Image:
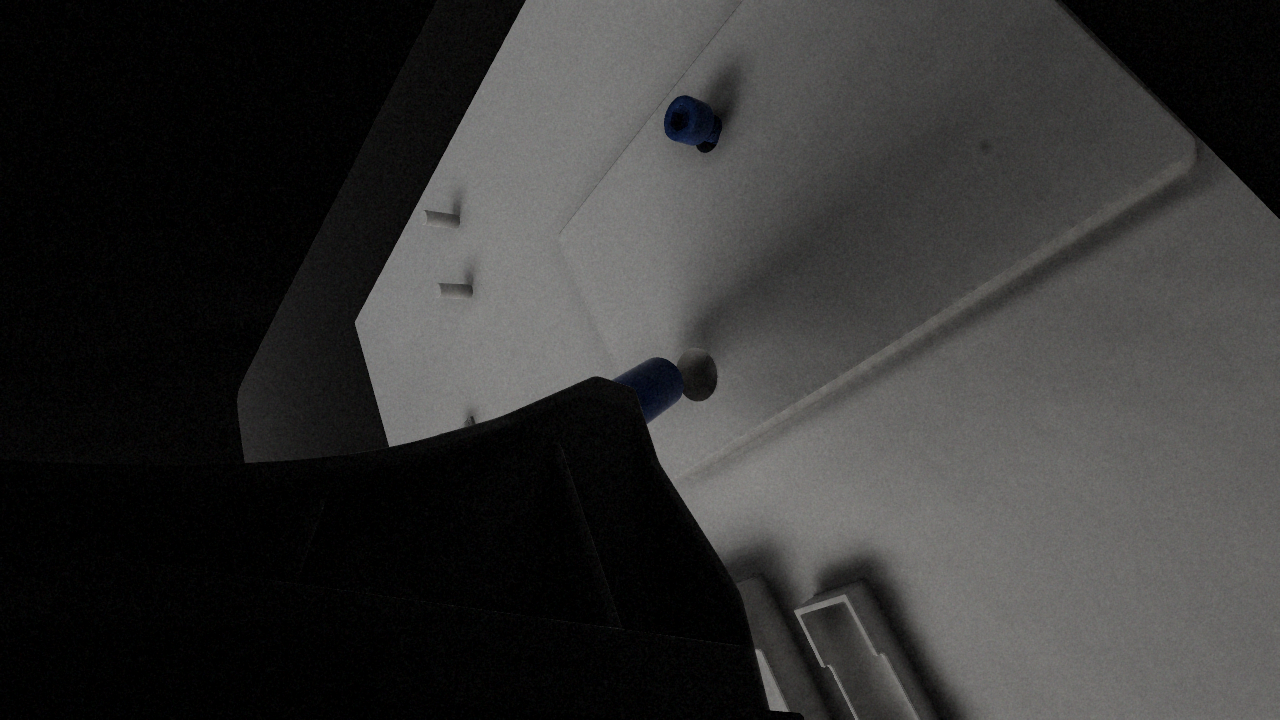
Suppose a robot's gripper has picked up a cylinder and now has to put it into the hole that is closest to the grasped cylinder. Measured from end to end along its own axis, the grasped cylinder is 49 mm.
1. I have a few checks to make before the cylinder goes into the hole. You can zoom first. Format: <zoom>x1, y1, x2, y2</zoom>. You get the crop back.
<zoom>600, 310, 740, 450</zoom>
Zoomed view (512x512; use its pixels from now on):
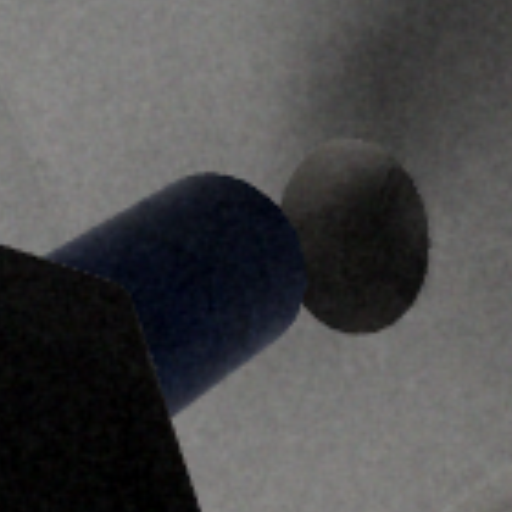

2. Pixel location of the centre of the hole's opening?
(350, 236)

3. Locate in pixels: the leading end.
(223, 261)

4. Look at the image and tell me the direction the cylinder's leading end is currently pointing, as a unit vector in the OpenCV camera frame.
[0.51, -0.28, 0.81]

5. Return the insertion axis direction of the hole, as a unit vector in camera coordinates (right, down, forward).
[0.70, -0.04, 0.71]

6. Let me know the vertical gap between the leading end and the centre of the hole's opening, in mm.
14.0 mm

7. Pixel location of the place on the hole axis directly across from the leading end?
(242, 247)

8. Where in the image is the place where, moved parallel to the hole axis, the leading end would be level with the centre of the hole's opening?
(331, 250)

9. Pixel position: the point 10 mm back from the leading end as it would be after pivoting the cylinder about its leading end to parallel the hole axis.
(137, 270)

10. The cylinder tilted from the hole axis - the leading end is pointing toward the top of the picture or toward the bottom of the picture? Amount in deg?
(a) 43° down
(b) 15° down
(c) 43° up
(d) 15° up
d

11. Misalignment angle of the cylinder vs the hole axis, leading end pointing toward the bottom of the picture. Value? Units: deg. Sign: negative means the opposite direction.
-15

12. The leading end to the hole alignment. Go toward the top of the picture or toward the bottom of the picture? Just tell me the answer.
up

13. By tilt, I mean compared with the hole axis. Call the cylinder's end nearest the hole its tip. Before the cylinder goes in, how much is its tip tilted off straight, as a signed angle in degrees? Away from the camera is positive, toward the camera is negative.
+11°

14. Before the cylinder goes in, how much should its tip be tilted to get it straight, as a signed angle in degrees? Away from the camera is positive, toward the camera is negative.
-11°

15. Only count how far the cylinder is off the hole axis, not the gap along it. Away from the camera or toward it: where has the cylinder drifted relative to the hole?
Away from it

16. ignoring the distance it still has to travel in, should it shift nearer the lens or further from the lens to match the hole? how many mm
nearer the lens, 2.2 mm
